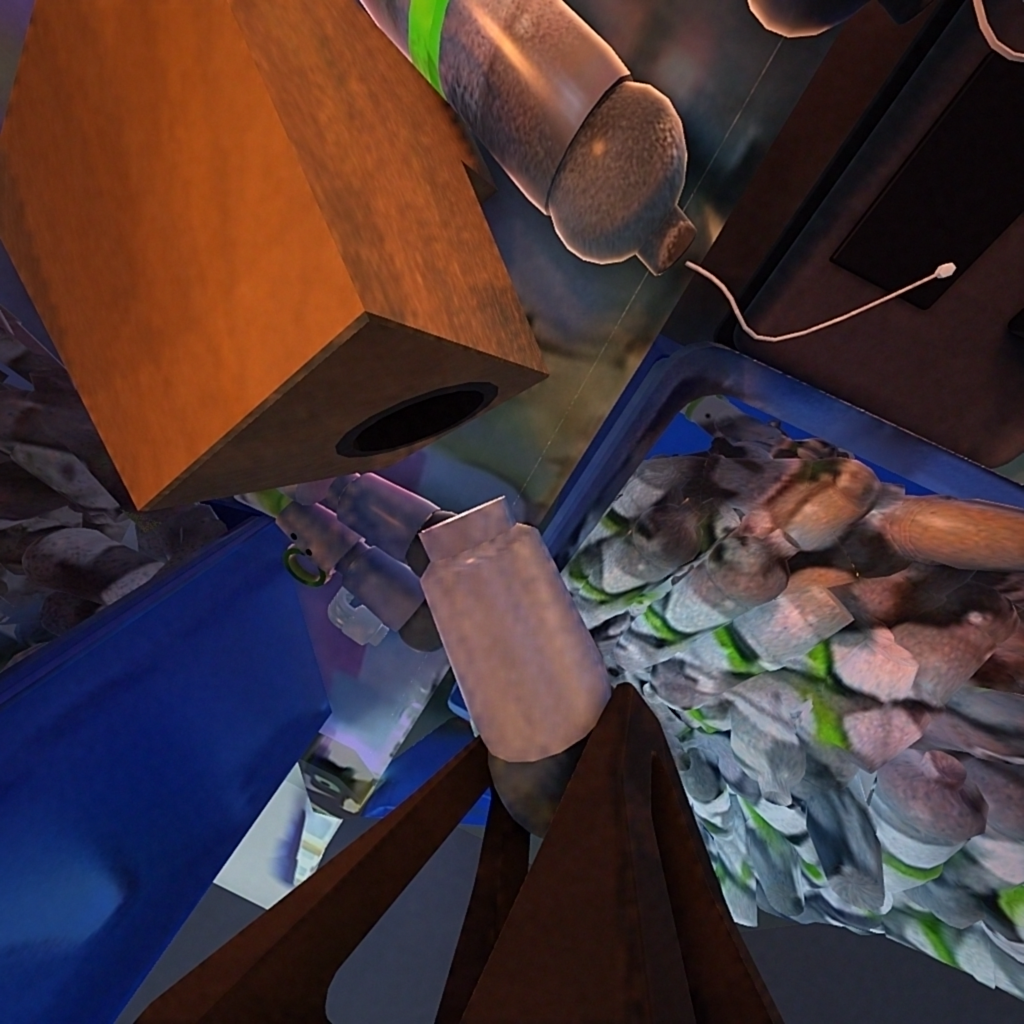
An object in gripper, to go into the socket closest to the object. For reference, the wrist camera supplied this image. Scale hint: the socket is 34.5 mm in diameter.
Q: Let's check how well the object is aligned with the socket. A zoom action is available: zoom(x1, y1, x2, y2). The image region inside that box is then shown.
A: zoom(270, 280, 840, 850)
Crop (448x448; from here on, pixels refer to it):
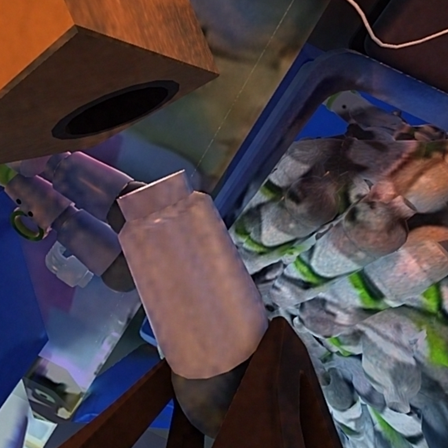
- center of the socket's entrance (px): (119, 112)
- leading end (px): (151, 184)
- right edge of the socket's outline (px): (168, 92)
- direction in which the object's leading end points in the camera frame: [-0.39, -0.92, -0.07]
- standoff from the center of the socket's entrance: 24.8 mm
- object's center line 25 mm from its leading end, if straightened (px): (184, 259)
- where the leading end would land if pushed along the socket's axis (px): (117, 107)
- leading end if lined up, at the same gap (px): (150, 184)

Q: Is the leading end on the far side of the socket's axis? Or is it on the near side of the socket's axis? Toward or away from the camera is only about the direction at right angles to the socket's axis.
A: near side
